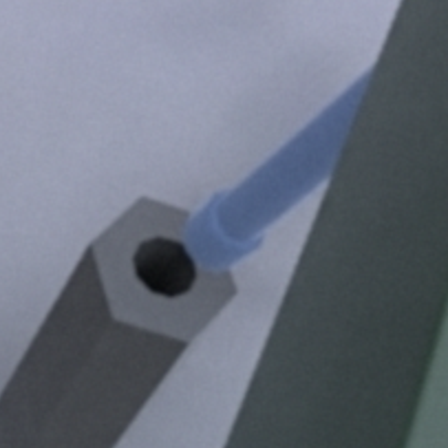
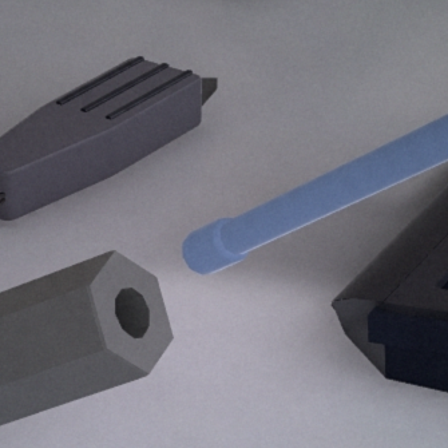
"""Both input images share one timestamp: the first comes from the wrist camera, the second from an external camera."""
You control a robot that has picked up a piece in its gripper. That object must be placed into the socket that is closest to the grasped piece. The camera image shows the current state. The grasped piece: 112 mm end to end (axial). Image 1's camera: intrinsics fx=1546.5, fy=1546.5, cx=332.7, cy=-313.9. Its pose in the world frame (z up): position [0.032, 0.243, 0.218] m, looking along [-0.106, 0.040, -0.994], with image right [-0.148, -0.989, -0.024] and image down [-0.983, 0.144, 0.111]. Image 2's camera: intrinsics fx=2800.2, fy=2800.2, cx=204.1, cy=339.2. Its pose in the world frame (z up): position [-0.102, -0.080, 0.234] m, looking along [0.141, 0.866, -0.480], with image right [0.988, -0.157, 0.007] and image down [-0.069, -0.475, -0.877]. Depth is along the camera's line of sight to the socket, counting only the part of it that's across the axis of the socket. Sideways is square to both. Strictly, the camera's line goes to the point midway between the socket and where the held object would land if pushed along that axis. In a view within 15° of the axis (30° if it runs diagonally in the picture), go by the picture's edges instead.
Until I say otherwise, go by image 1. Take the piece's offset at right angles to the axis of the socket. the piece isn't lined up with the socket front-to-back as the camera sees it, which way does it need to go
back, away from the camera
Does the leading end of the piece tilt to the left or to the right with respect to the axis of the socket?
left
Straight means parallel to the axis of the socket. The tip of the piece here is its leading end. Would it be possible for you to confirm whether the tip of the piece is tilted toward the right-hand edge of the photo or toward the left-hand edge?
It is tilted toward the left-hand edge.
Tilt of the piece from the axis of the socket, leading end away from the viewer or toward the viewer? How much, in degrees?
5.6° away
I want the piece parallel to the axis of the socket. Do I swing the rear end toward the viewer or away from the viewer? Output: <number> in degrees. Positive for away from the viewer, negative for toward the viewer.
5.6
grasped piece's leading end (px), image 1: (210, 242)
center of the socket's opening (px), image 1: (164, 266)
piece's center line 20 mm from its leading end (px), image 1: (285, 179)
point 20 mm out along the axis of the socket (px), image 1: (219, 183)
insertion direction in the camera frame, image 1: [-0.38, 0.70, 0.61]
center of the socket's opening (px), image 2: (132, 312)
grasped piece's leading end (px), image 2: (198, 255)
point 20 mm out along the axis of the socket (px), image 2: (238, 274)
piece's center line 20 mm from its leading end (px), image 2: (293, 206)
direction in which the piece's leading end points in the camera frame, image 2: [-0.66, 0.32, 0.68]
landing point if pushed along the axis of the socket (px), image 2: (110, 287)
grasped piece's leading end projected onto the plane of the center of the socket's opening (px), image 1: (164, 310)
